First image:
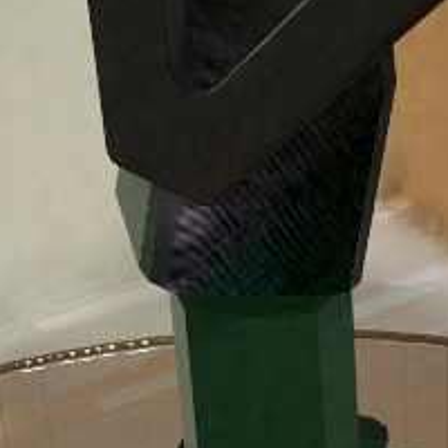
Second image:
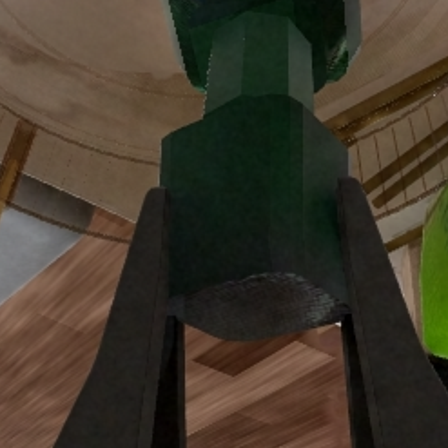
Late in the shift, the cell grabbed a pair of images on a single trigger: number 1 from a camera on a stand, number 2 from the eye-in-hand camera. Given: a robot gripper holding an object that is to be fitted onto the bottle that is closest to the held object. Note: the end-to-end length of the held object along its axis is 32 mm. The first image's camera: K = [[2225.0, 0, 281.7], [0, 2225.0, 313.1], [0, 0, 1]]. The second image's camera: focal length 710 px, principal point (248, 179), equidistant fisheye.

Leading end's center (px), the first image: (236, 230)
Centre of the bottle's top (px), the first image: (259, 278)
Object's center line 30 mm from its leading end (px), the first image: (271, 21)
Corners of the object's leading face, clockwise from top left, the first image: (107, 168), (315, 172), (372, 295), (147, 294)
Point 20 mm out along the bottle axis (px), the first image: (248, 139)
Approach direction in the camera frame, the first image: [0.06, 0.86, 0.50]
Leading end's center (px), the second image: (256, 152)
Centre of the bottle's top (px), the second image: (256, 140)
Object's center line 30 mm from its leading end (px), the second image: (256, 300)
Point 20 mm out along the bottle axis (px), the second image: (253, 215)
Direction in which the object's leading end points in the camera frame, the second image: [0.01, -0.85, 0.52]
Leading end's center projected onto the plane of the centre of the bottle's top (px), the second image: (257, 129)
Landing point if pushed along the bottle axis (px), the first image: (239, 274)

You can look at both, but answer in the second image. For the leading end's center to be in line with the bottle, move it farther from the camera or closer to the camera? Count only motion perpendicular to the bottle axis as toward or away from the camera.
Farther

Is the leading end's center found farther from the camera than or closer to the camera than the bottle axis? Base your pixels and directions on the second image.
Closer

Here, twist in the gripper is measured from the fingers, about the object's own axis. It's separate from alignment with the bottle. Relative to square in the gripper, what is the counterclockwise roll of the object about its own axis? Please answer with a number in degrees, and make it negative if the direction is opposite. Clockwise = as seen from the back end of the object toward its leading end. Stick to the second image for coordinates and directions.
31

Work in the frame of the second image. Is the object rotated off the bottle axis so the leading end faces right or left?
Left

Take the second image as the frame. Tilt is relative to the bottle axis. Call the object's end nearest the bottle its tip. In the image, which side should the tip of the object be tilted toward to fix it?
Right

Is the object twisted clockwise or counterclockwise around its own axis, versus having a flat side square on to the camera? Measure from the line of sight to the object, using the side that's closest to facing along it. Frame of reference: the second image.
Counterclockwise

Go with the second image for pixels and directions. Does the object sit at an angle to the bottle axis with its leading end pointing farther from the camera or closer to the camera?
Closer
